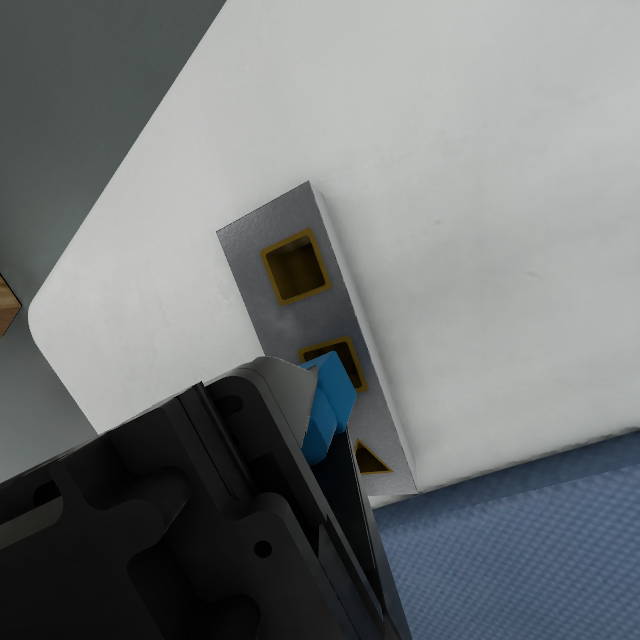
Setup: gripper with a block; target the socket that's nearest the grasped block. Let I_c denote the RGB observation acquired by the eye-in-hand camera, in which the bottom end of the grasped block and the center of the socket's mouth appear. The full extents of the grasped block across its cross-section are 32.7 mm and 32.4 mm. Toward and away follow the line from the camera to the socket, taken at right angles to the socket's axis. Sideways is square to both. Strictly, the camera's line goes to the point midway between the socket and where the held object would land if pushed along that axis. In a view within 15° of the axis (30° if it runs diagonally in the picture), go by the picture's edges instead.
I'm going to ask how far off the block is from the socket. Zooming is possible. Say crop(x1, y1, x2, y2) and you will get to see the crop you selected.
crop(280, 310, 390, 420)
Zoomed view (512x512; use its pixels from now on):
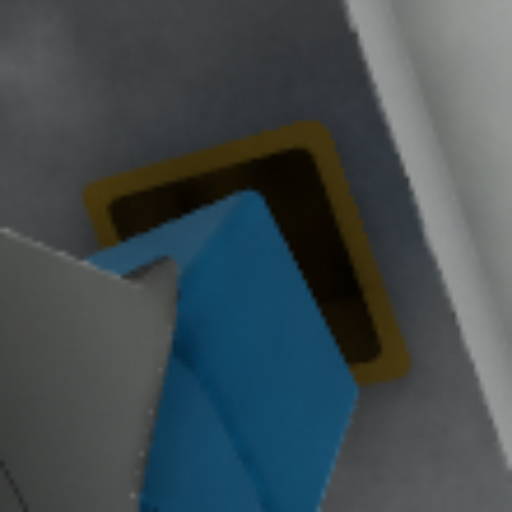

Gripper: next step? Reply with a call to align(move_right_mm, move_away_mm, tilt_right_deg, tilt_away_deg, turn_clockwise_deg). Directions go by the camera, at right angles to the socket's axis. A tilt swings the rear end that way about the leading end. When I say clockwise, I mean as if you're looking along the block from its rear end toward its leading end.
align(0.0, -2.5, 1, 1, 7)

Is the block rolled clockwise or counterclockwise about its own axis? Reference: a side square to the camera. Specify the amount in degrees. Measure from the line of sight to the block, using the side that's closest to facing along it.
clockwise, 32°

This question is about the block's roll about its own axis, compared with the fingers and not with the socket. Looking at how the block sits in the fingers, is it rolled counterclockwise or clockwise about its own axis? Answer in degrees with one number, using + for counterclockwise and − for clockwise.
1
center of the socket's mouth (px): (241, 277)
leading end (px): (208, 330)
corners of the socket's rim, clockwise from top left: (104, 200), (309, 143), (386, 358), (180, 401)
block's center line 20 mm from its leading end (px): (165, 398)
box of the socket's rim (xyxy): [104, 143, 386, 401]
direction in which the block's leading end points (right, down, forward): [0.29, -0.19, 0.94]
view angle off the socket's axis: 27°
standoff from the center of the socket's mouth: 14.0 mm
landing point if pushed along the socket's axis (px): (233, 290)
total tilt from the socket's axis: 1°
